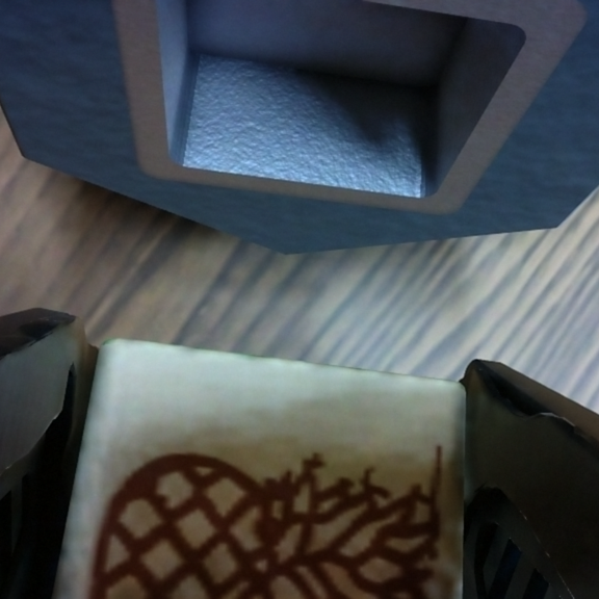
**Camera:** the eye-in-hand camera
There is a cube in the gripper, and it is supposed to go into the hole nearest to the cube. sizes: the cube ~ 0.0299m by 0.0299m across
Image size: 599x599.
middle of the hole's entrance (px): (321, 107)
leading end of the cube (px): (271, 398)
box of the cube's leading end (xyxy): [98, 332, 472, 442]
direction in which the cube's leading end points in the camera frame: [0.08, -0.93, 0.35]
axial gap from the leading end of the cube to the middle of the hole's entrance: 34.6 mm
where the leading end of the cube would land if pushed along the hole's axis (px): (300, 96)
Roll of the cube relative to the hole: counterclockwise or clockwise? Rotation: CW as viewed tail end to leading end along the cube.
clockwise
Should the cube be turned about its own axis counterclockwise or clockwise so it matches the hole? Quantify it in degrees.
2 degrees counterclockwise
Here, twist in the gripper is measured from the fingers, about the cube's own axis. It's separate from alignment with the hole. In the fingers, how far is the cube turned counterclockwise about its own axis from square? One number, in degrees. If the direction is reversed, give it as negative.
-1
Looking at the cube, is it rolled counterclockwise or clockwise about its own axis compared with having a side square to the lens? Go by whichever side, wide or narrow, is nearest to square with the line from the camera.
clockwise
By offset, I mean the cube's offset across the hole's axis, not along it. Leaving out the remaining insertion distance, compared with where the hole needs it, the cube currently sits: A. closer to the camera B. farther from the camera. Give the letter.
A
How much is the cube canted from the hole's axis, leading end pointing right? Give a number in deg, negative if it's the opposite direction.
1
